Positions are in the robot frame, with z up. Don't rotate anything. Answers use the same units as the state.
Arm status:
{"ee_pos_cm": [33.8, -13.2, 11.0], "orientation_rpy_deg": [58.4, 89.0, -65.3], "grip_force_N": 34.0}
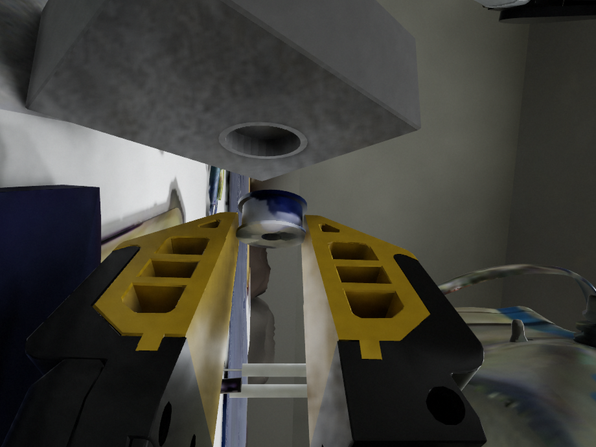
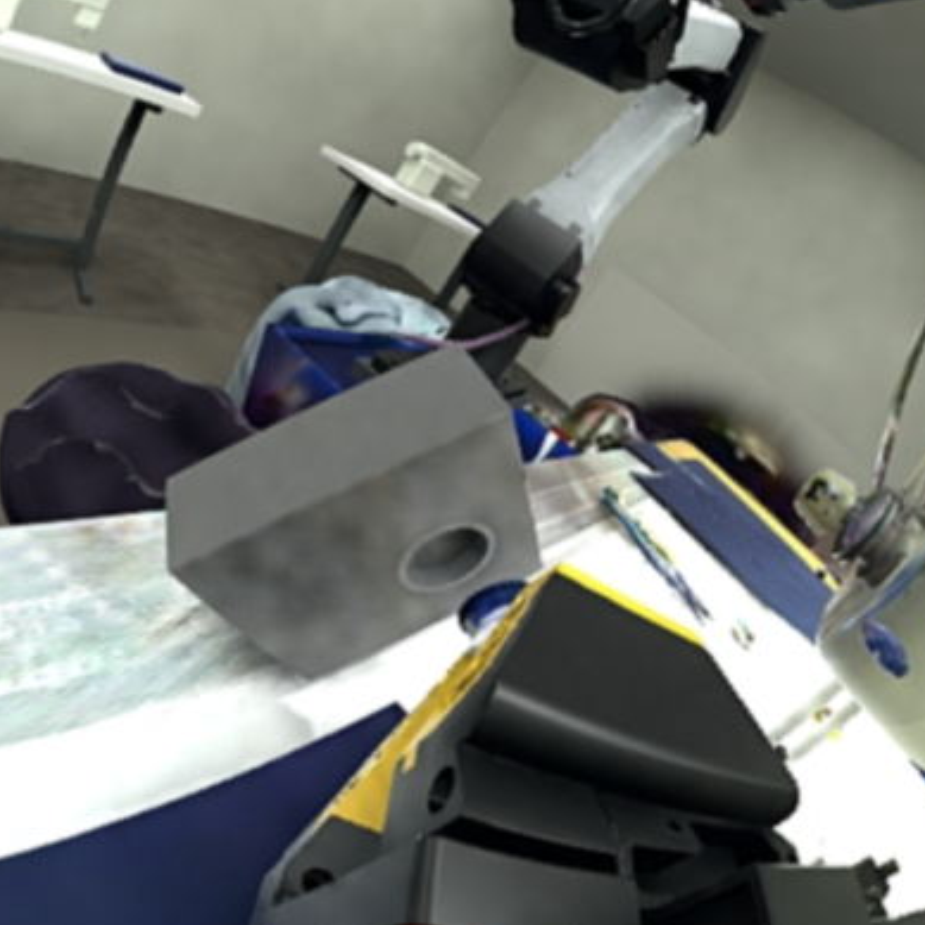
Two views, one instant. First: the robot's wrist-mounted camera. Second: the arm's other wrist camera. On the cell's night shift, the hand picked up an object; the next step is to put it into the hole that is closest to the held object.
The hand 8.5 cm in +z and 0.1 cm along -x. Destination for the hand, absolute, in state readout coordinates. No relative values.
[33.7, -13.2, 19.5]
